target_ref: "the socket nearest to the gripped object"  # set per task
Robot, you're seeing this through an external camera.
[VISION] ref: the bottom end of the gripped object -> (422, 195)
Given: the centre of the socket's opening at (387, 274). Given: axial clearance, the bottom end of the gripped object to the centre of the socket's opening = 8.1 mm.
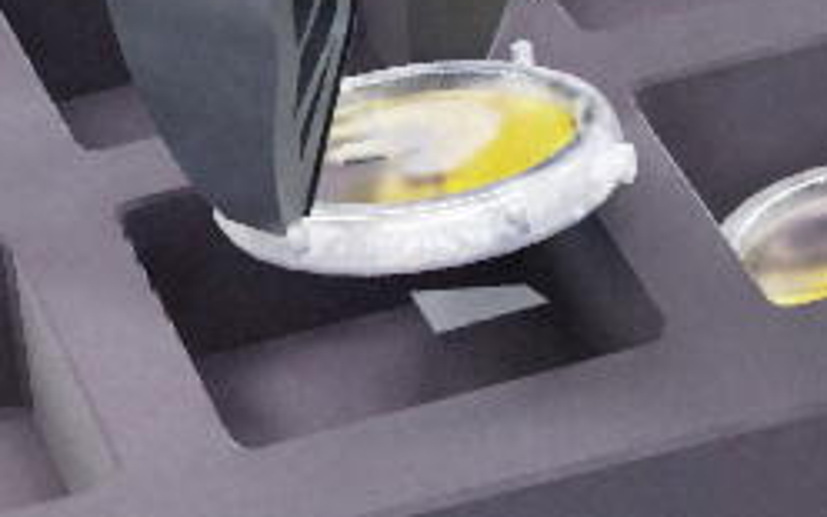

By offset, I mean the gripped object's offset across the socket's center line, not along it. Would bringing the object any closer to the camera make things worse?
No

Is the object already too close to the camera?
No

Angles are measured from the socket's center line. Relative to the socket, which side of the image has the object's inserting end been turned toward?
Right

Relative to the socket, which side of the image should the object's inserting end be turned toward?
Left

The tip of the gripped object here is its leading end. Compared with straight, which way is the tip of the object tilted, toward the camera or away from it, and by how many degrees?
Toward the camera, 10°

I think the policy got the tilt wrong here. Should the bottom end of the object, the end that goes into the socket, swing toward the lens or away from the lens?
away

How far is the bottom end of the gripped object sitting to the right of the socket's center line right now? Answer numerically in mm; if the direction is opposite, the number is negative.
+6

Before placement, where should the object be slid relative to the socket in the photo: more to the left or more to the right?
It should be slid more to the left.

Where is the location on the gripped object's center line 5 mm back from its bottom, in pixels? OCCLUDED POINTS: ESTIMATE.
(417, 161)

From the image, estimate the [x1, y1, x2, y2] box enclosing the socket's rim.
[111, 111, 682, 454]

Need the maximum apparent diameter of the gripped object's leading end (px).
407 px

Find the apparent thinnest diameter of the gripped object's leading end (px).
157 px

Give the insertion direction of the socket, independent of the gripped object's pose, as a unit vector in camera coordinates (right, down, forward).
[0.08, 0.81, 0.58]

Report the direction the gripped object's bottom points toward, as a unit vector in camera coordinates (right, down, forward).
[0.15, 0.89, 0.43]

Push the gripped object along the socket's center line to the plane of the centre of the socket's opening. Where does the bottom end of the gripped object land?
(426, 244)

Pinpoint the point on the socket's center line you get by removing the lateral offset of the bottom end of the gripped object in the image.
(383, 224)
